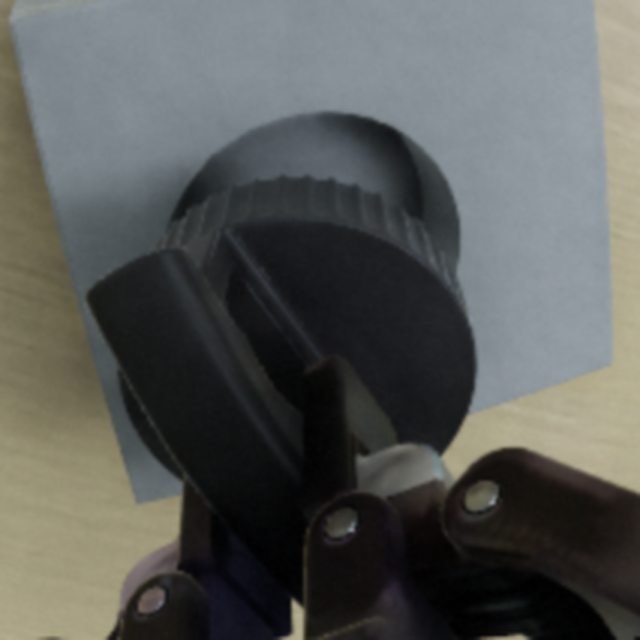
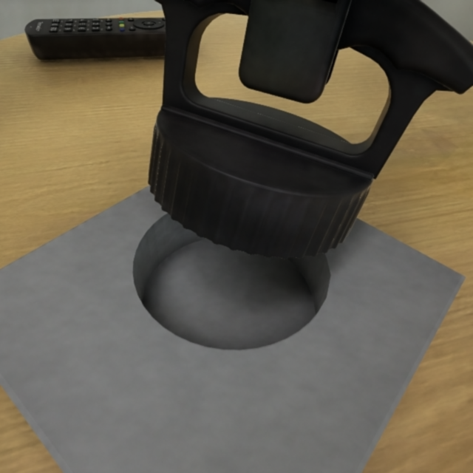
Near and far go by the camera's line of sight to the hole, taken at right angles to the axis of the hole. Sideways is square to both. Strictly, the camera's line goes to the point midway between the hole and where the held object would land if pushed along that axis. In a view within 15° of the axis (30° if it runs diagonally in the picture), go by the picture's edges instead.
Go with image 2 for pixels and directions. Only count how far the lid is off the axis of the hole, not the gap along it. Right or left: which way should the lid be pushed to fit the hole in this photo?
It should be pushed to the left.
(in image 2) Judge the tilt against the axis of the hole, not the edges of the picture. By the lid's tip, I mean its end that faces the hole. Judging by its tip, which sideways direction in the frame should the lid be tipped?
Right
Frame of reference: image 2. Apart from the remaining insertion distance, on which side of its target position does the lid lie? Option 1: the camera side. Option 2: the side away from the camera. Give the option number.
2
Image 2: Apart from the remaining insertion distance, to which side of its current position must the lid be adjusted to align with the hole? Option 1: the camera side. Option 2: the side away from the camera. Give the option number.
1
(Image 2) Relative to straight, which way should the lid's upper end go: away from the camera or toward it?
Its upper end should go toward the camera.
